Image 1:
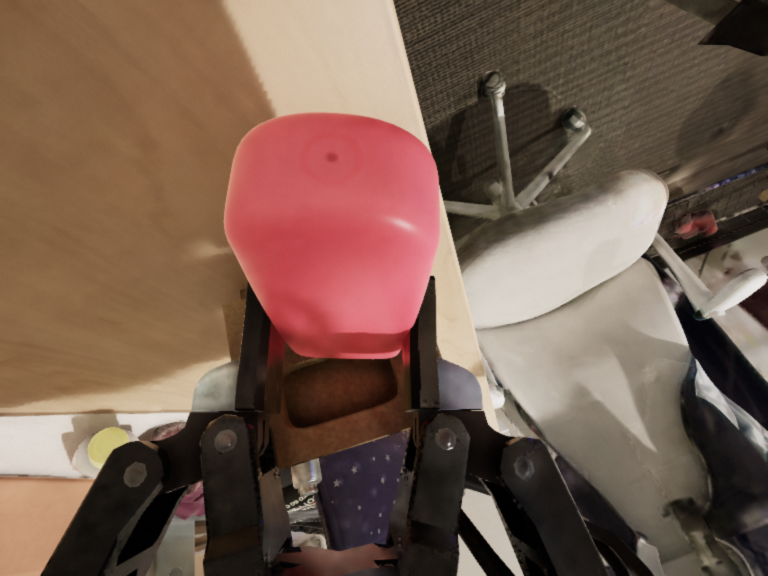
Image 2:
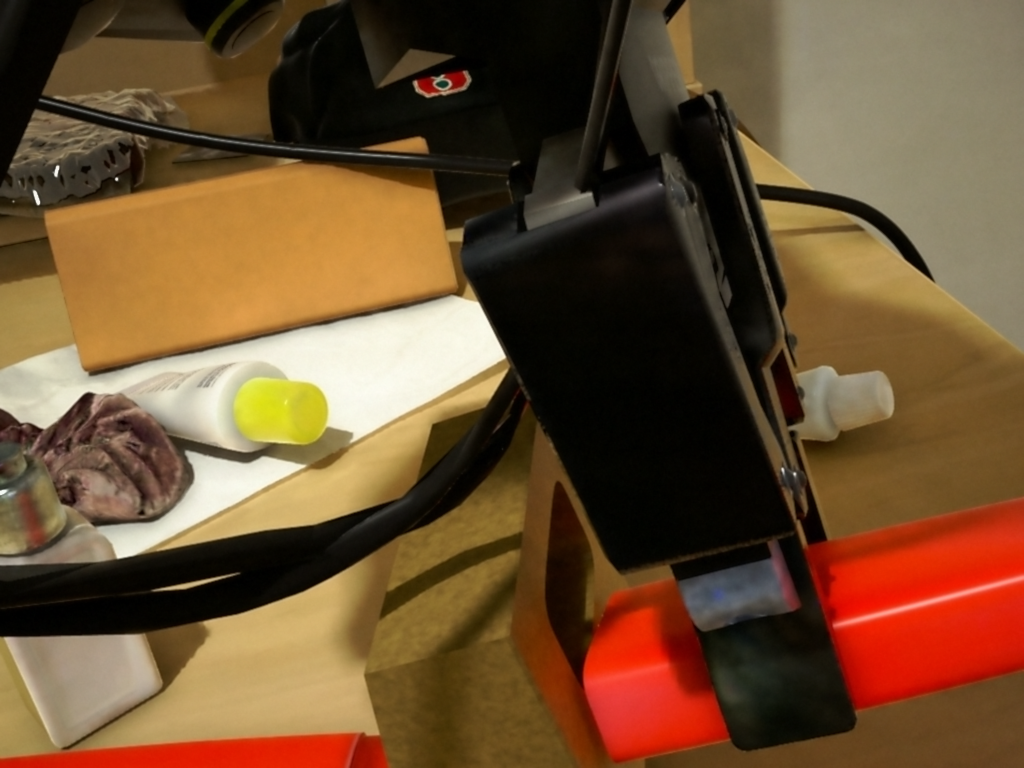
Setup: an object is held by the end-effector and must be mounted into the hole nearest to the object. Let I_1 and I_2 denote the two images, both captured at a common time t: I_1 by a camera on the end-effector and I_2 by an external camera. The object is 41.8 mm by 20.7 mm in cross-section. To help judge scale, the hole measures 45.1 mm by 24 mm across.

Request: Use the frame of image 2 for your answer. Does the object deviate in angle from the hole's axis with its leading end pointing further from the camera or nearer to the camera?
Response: Further
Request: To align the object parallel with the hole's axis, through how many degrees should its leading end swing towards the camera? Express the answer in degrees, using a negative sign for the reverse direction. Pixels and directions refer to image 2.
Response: 3.0
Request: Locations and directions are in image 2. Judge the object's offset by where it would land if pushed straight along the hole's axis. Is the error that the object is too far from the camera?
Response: Yes
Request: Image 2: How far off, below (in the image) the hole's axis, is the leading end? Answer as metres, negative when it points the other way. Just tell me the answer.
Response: 0.0193
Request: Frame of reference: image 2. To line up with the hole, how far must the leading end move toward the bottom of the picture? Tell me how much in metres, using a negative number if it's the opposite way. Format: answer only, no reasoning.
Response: -0.0193
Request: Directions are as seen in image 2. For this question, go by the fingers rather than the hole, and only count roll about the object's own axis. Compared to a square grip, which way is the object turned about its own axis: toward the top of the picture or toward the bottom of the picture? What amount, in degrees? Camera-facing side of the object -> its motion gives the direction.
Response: 1.1° up
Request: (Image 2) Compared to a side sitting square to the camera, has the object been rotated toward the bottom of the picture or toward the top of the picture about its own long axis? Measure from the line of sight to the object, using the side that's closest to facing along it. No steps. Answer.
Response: Down
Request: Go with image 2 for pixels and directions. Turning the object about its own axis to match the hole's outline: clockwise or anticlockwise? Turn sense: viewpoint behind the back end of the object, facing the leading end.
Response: Anticlockwise
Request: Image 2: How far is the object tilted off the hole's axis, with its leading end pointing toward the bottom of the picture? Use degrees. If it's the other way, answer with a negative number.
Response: -0.7
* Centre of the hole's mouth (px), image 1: (337,383)
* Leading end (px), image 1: (347,331)
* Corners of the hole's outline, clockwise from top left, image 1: (272,370), (385,337), (403,398), (285,434)
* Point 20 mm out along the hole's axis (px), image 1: (331,378)
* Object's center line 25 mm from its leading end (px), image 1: (346,315)
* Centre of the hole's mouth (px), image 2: (571,579)
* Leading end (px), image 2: (615,671)
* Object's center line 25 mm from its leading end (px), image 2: (739,643)
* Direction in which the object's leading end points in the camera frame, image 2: [-0.91, 0.29, 0.31]
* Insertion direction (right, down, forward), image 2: [-0.92, 0.30, 0.26]
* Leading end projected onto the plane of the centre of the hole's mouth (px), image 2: (602,675)
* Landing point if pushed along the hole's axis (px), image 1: (347,333)
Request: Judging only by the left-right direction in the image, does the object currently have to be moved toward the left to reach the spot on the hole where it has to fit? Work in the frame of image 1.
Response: Yes
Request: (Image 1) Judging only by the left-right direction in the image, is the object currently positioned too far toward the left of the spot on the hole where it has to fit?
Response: No
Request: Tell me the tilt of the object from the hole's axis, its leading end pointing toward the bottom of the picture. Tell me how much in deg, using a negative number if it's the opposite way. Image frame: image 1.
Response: -0.5
